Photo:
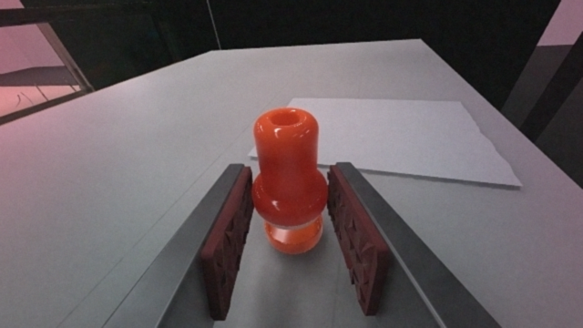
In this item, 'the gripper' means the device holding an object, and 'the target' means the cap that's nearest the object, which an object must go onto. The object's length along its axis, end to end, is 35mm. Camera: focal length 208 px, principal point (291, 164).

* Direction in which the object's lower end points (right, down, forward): [0.04, 0.78, 0.63]
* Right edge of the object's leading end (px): (320, 202)
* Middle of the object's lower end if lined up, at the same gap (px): (289, 194)
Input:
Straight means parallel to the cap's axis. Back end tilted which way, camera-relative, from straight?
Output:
Toward the camera.
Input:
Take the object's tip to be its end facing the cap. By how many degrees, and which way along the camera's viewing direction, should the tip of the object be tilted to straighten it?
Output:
2° toward the camera
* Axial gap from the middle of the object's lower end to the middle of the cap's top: 14.9 mm
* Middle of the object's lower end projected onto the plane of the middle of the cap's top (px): (294, 229)
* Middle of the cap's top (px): (293, 218)
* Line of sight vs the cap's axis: 38°
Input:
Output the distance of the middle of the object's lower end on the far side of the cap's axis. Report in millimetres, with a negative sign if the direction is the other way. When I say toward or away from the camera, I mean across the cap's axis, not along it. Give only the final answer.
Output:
-5.7
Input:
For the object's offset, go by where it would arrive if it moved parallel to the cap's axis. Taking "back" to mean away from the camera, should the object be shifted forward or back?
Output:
back
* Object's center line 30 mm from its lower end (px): (286, 135)
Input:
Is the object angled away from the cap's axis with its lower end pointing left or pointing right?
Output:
Left
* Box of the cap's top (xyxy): [264, 197, 322, 245]
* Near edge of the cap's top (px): (296, 245)
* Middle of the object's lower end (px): (290, 205)
